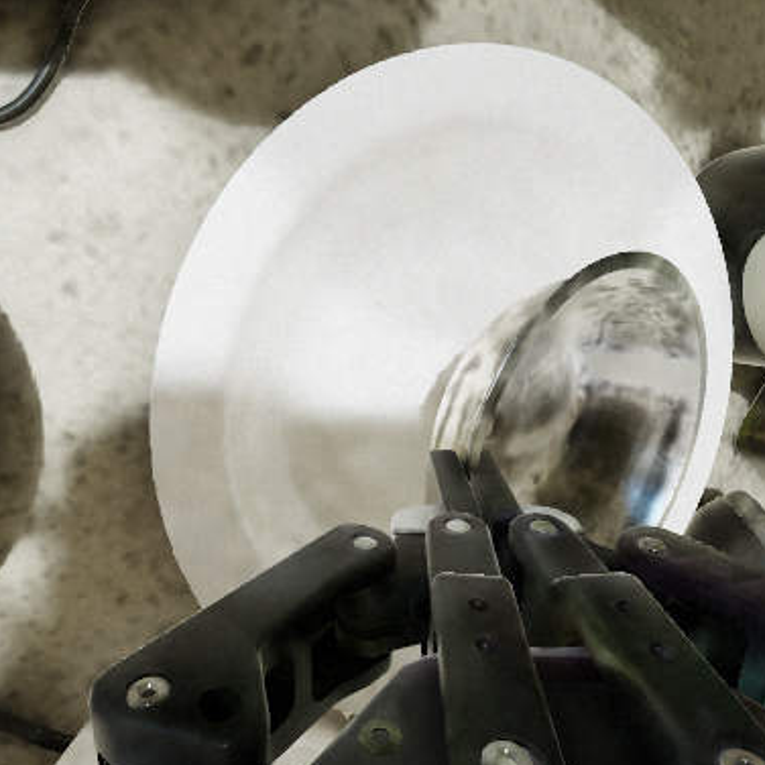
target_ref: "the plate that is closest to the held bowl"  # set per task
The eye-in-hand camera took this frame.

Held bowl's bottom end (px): (514, 424)
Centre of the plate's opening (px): (496, 411)
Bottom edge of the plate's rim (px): (401, 679)
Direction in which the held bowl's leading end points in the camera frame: [-0.58, -0.26, 0.77]
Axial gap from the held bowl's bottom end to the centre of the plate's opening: 13.1 mm
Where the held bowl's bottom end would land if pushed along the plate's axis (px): (490, 416)
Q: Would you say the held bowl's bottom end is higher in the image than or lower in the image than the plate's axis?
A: Lower
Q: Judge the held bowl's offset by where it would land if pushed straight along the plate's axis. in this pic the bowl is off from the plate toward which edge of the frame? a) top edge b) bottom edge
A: b
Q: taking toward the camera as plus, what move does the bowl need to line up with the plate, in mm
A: -1.8 mm
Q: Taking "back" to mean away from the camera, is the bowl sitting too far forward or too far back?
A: too far forward
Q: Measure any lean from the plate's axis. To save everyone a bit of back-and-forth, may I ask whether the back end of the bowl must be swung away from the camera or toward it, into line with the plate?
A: Toward
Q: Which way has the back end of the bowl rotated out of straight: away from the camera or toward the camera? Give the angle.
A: Away from the camera, 14°
